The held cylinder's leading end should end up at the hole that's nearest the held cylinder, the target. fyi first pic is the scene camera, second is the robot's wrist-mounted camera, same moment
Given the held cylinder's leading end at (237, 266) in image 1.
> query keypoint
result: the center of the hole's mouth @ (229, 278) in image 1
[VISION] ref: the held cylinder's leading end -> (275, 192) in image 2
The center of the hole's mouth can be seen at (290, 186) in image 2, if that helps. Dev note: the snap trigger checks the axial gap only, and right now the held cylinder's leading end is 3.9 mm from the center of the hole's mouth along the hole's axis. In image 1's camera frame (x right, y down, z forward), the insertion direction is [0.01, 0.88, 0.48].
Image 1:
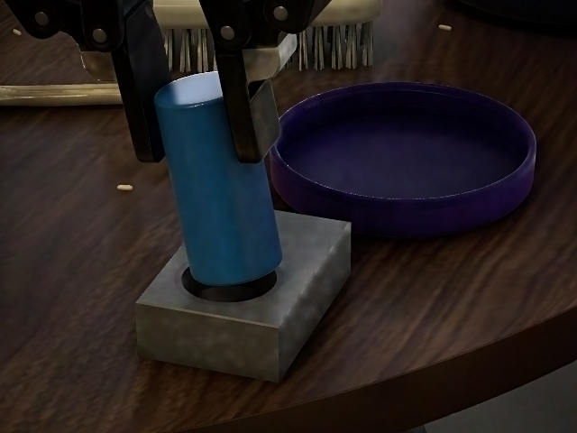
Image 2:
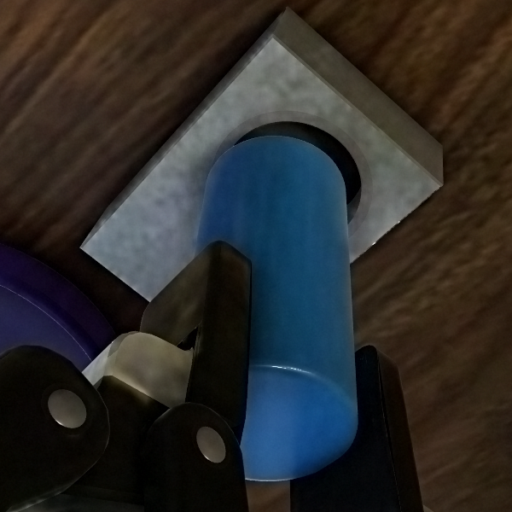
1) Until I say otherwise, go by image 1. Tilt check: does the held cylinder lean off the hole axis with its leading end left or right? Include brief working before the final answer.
Leading end at (237, 266)
50 mm back along its center line: (206, 118)
If it were straight, that would be at (234, 122)
The difference has a component of 28.1 px left
At about 3.3 px/mm, that's 28.1 / 3.3 = 8.5 mm
Its back end leans asin(8.5 / 50) = 10° that way, so its leading end points right
So: Right
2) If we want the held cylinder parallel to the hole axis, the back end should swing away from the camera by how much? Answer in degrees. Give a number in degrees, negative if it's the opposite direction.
-6
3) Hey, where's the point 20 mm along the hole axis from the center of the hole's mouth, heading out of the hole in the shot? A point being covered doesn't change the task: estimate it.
(227, 222)
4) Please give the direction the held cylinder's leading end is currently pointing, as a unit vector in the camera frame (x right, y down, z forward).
[0.18, 0.91, 0.38]
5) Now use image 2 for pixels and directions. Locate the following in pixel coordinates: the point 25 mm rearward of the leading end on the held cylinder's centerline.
(271, 273)
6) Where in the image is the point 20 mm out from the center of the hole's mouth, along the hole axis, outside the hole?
(275, 234)
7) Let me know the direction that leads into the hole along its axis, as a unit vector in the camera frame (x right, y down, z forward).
[0.17, -0.48, 0.86]
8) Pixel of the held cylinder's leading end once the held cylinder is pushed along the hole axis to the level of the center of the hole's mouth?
(278, 183)
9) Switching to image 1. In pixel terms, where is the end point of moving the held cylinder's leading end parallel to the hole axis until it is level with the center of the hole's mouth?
(237, 277)
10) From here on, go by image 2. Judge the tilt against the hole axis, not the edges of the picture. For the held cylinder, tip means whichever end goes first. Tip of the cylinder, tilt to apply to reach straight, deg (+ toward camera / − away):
-7°
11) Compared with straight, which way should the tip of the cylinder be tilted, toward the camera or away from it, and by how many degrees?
Away from the camera, 7°
